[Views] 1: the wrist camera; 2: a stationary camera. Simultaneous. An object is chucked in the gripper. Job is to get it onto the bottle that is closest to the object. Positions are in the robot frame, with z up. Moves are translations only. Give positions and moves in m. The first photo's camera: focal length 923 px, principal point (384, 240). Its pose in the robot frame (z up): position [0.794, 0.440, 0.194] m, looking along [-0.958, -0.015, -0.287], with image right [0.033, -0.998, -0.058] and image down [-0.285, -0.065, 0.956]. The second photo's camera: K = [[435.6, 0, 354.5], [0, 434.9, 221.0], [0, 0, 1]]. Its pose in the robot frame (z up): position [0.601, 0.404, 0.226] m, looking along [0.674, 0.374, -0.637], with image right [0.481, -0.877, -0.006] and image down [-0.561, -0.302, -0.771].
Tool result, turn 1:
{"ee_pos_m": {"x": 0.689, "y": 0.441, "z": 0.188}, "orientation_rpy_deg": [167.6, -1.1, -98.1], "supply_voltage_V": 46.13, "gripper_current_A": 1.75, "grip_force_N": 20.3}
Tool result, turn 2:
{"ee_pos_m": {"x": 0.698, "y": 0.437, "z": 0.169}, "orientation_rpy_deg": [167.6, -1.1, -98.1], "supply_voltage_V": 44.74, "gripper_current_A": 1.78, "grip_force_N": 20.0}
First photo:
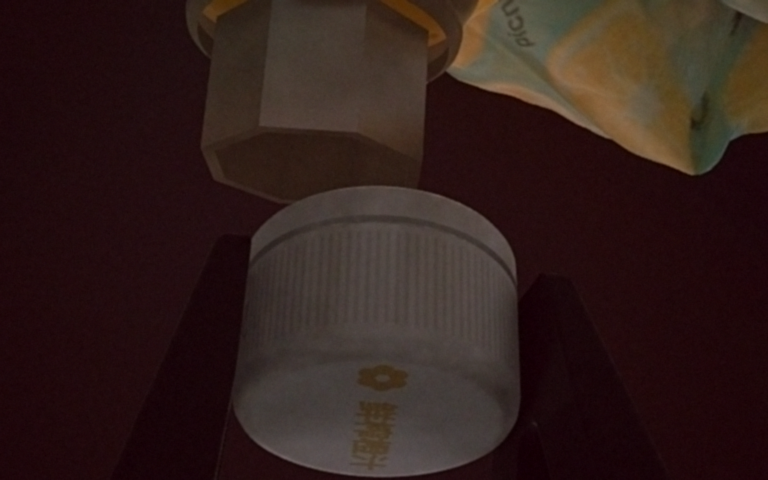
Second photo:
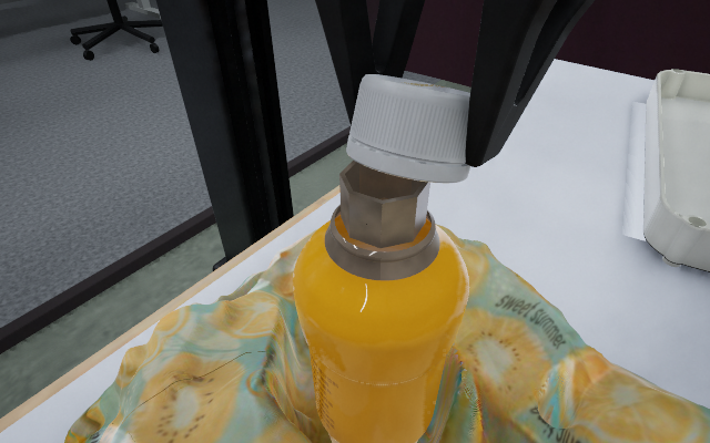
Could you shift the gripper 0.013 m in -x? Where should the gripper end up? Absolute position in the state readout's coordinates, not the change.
{"x": 0.685, "y": 0.437, "z": 0.169}
